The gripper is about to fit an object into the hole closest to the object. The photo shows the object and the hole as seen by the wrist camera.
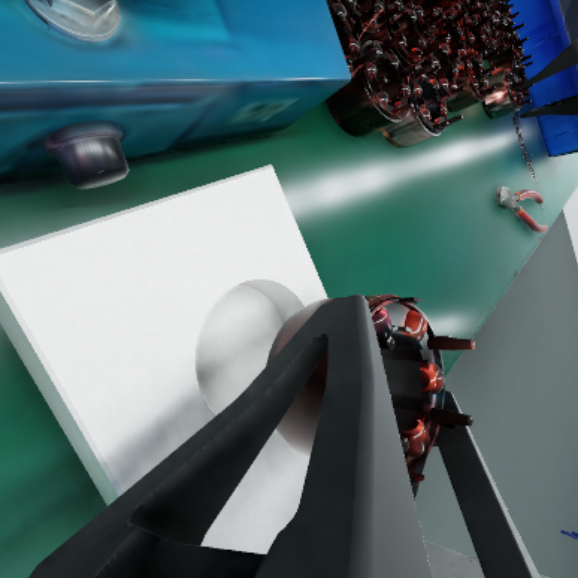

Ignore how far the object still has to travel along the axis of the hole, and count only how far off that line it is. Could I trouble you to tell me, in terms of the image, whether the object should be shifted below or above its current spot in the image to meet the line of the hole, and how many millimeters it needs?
Above, 6.3 mm
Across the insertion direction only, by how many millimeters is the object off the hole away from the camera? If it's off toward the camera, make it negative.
+11.6 mm
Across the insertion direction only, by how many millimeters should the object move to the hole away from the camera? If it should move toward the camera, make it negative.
-11.6 mm
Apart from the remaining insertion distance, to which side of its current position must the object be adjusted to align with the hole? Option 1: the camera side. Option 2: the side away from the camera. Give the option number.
1
